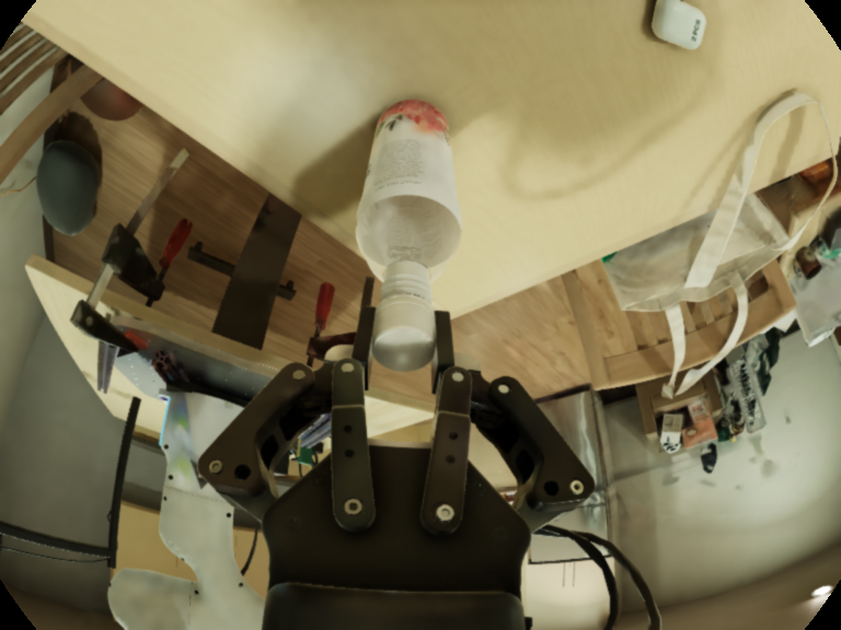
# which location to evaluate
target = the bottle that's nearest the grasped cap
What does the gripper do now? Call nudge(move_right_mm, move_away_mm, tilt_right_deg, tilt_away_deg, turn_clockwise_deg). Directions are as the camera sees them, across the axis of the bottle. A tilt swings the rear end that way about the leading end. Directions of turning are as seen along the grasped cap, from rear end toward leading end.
nudge(0.3, -0.6, 1, 18, 0)
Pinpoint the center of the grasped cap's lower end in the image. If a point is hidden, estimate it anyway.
(404, 319)
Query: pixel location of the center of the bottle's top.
(405, 307)
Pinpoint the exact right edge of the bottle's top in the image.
(430, 308)
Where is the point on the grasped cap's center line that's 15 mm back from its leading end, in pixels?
(403, 339)
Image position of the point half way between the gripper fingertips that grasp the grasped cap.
(404, 323)
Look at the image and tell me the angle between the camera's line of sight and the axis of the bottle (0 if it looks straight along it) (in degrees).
56
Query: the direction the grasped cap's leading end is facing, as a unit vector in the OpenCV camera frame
[0.00, -0.62, 0.78]
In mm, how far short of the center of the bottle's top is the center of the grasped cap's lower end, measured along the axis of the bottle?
6.8 mm
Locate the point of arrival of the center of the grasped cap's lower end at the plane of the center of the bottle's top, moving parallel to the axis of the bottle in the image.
(405, 308)
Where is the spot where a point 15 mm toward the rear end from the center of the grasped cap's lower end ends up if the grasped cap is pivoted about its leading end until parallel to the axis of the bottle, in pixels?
(404, 345)
